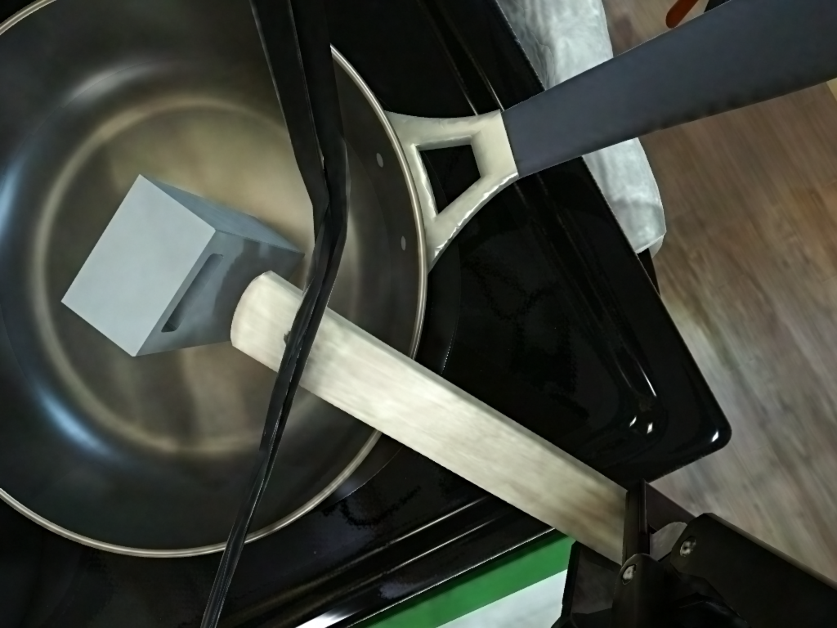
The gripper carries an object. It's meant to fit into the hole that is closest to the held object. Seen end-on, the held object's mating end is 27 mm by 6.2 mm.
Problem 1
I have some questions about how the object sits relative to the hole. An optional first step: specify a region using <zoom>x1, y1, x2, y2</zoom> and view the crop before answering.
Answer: <zoom>60, 80, 510, 530</zoom>
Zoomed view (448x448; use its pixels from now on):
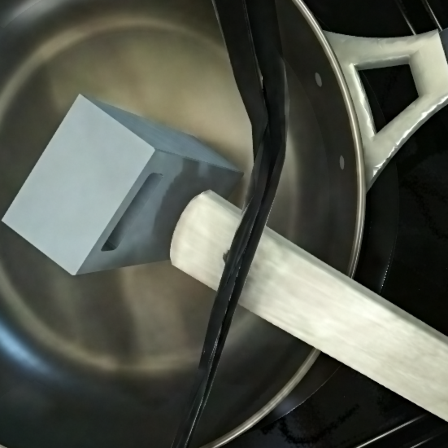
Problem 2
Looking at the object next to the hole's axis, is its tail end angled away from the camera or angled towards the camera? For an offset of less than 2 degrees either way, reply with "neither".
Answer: Away
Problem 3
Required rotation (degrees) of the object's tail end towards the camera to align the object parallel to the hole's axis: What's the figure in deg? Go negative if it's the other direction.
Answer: 4
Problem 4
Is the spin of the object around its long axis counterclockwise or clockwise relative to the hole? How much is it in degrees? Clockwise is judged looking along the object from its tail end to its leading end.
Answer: Counterclockwise, 17 degrees
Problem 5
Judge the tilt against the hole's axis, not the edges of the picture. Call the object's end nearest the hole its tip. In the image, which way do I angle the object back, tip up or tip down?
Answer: Tip up
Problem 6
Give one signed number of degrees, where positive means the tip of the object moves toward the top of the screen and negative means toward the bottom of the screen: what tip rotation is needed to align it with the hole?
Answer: 6
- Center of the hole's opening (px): (132,212)
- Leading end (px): (180,221)
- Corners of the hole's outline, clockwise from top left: (150,171), (164,174), (115,250), (99,251)
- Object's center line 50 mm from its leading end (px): (321,304)
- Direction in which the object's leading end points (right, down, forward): [-0.86, -0.51, -0.01]
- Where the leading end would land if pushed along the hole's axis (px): (146,196)
